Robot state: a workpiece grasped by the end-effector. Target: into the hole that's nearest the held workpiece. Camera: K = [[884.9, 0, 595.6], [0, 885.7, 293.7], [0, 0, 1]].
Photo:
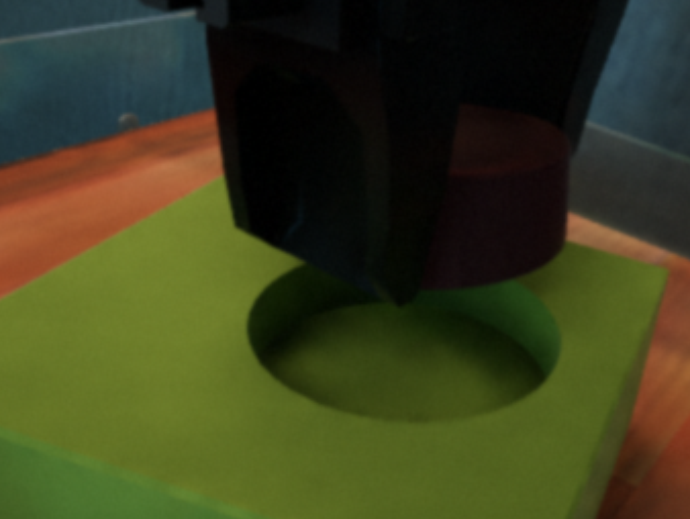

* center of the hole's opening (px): x=410, y=323
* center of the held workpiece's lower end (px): x=436, y=237
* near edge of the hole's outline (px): x=399, y=421
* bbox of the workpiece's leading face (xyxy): [299, 193, 566, 293]
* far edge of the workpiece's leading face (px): x=440, y=193
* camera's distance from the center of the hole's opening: 12.5 cm
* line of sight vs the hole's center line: 57 degrees
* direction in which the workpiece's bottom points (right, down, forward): [-0.06, 0.90, 0.43]
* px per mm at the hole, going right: 7.4
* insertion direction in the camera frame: [-0.18, 0.85, 0.50]
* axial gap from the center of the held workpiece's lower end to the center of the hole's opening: 2.8 mm
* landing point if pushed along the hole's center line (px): x=434, y=252
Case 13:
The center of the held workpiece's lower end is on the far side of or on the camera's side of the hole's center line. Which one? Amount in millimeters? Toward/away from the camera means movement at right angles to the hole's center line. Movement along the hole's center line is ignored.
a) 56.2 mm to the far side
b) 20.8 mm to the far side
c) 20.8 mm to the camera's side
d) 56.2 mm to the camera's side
b
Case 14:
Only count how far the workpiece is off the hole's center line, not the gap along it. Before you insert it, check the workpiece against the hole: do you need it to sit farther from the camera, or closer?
Closer
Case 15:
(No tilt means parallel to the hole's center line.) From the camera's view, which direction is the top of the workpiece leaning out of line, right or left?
Left
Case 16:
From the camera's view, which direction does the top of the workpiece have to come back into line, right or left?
Right
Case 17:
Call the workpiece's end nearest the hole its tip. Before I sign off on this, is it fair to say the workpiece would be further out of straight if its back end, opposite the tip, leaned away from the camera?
Yes
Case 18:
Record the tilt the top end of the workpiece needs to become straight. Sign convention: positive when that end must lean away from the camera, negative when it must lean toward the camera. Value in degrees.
-6°
